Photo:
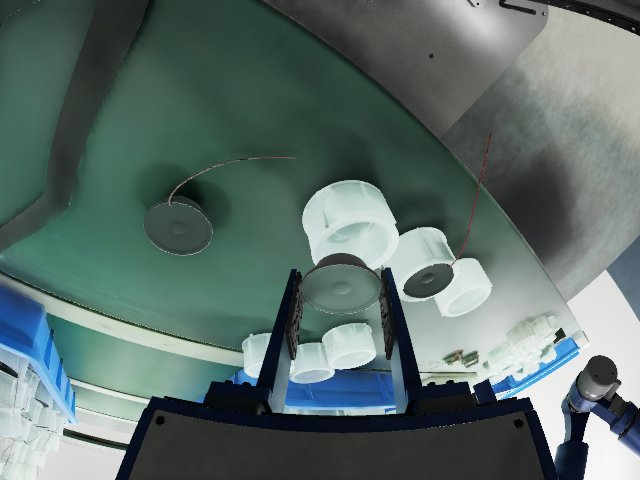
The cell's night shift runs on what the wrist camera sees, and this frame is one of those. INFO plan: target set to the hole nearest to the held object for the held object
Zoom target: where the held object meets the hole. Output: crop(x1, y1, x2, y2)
crop(280, 180, 460, 360)
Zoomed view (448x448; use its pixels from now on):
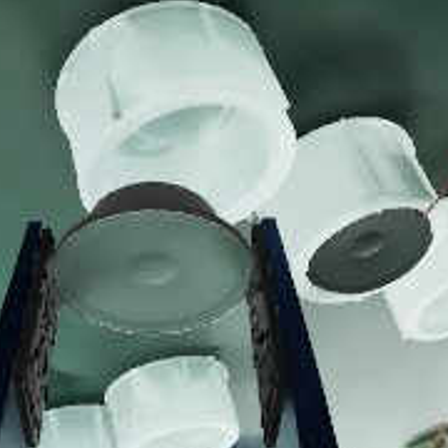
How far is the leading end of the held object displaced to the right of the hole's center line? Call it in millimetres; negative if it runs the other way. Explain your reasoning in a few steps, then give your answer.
Leading end at (152, 221), hole at (190, 173)
Gap along the axis ≈ 12.0 mm
Pushed straight in, it lands at (143, 188)
Its miss has a component of 49.4 px left
Scale that way ≈ 3.58 px/mm
Offset = 49.4 / 3.58 = 13.8 mm
So: -13.8
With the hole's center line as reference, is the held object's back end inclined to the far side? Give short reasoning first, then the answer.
Leading end at (152, 221)
10 mm back along its center line: (152, 249)
If it were straight, that would be at (160, 250)
The difference has a component of 2.2 px to the near side
At about 2.22 px/mm, that's 2.2 / 2.22 = 1.0 mm
Its back end leans asin(1.0 / 10) = 6° that way, so its leading end points to the far side
So: No
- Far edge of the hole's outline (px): (204, 224)
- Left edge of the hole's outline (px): (105, 199)
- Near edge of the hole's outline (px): (174, 111)
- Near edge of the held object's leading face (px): (139, 178)
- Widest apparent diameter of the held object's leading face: 123 px
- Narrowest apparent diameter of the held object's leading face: 82 px
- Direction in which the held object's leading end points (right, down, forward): [0.05, -0.68, 0.74]
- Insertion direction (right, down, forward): [-0.16, -0.70, 0.69]
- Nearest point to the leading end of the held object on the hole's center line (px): (201, 205)
